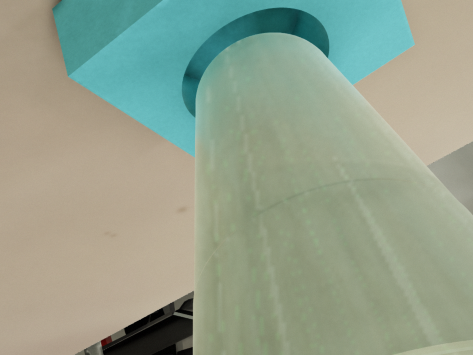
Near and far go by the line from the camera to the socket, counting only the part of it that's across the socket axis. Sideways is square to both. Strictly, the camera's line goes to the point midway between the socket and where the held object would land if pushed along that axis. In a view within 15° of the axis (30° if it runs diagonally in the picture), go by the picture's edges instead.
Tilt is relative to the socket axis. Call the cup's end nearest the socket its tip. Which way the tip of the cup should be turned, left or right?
It should be turned to the left.
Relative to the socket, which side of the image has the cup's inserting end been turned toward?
Right
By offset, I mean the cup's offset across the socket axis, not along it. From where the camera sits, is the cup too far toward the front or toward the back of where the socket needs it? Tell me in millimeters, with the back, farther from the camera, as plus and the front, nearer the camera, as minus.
+3.7 mm
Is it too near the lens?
No
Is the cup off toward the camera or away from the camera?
away from the camera
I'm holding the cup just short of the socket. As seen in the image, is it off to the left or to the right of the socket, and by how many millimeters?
To the left, 1.6 mm
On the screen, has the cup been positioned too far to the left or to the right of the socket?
It has been positioned too far to the left.
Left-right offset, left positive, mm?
1.6 mm
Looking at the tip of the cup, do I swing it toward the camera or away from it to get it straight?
Toward
